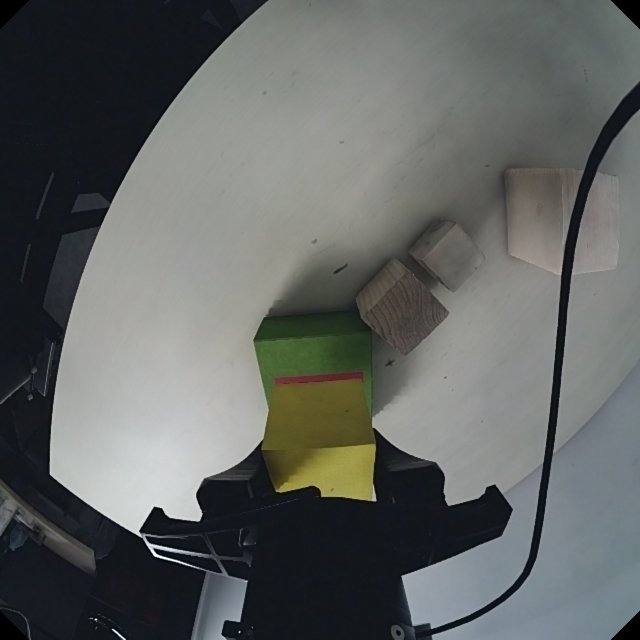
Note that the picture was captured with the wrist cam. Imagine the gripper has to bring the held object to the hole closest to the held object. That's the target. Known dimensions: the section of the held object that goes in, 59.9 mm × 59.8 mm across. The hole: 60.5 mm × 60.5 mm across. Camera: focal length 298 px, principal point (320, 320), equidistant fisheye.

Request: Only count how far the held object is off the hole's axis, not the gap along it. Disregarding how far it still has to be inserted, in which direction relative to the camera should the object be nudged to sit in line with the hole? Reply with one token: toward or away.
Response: away
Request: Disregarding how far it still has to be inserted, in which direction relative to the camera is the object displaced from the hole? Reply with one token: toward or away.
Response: toward
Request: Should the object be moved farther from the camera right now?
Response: Yes
